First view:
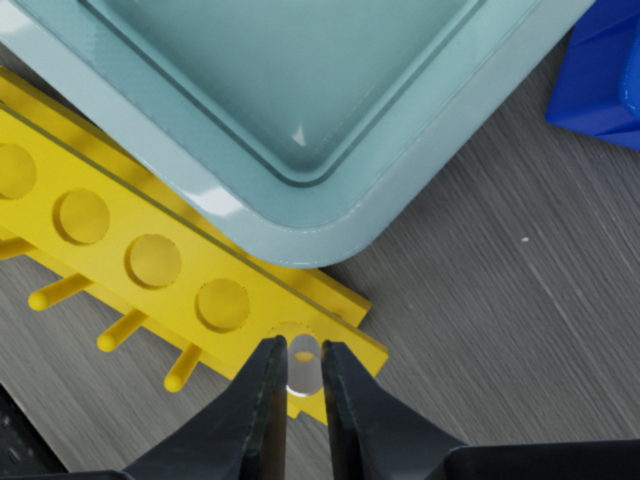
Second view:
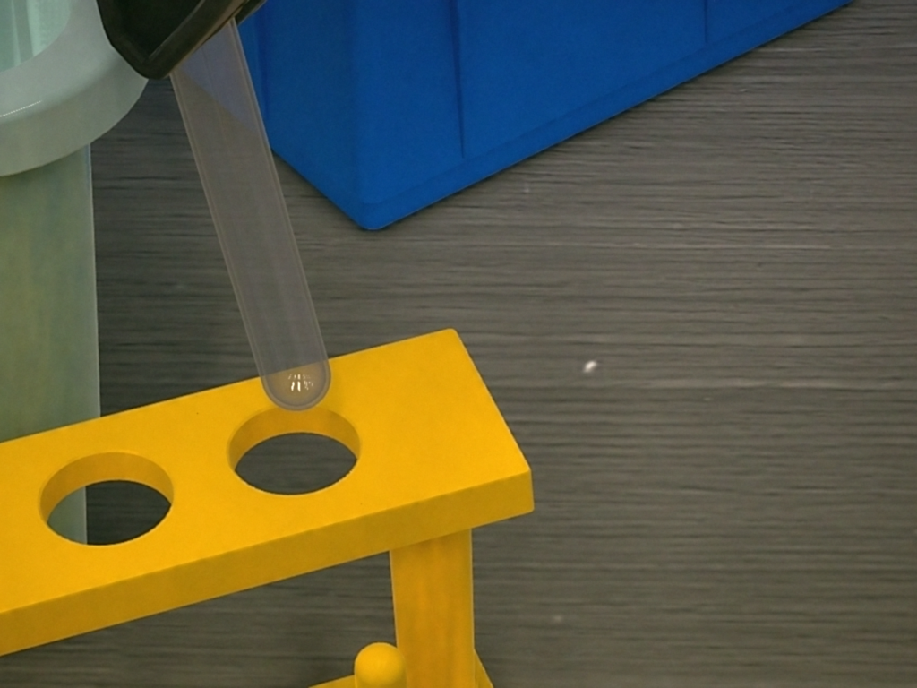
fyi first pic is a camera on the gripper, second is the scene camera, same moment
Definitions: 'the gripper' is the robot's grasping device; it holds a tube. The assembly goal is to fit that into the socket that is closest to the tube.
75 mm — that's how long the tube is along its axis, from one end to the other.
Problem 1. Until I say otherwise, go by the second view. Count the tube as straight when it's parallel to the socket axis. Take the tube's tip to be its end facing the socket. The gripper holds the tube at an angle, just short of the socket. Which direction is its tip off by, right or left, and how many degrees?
Right, 9 degrees
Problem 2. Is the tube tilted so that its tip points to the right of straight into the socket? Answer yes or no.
yes
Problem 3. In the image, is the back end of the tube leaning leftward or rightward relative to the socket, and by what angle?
Leftward, 9°
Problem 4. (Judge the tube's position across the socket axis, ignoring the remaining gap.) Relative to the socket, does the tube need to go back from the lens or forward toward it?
Forward toward the lens, 5 mm.
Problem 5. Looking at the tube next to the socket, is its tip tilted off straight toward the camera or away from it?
Its tip is tilted off toward the camera.
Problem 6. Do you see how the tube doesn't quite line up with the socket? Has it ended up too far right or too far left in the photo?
It's ended up too far right.
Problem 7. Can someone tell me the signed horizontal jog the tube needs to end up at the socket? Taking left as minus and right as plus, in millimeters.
-2 mm
